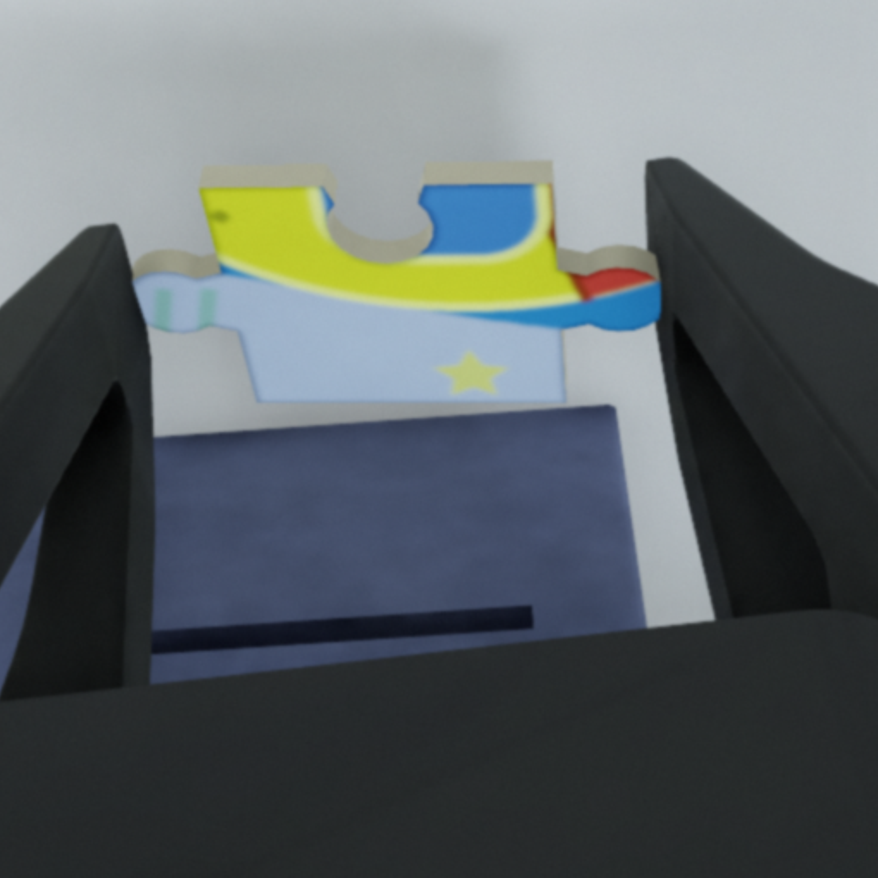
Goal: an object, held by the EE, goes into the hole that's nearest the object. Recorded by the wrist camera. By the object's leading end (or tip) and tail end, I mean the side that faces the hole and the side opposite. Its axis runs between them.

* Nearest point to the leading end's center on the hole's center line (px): (259, 399)

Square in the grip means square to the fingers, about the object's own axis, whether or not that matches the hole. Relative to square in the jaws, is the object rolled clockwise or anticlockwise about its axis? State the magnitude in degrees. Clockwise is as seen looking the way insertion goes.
9° clockwise
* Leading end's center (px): (411, 391)
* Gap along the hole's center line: 32 mm

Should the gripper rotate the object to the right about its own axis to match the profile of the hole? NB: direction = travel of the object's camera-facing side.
Yes

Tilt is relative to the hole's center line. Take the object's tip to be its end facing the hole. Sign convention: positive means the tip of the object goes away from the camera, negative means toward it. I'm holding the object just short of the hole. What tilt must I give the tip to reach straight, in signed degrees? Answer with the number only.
-12

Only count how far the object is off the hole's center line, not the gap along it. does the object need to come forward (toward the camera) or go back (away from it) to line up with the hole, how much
back, 2 mm

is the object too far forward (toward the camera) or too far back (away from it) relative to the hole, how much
too far forward, 2 mm
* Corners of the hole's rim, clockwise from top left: (72, 636), (532, 605), (533, 628), (68, 660)
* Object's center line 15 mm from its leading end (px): (393, 284)
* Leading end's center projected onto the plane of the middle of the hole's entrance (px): (437, 627)

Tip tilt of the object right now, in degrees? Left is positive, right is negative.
-3°
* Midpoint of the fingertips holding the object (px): (389, 252)
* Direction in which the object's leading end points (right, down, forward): [0.09, 0.63, 0.77]
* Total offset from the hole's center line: 14 mm
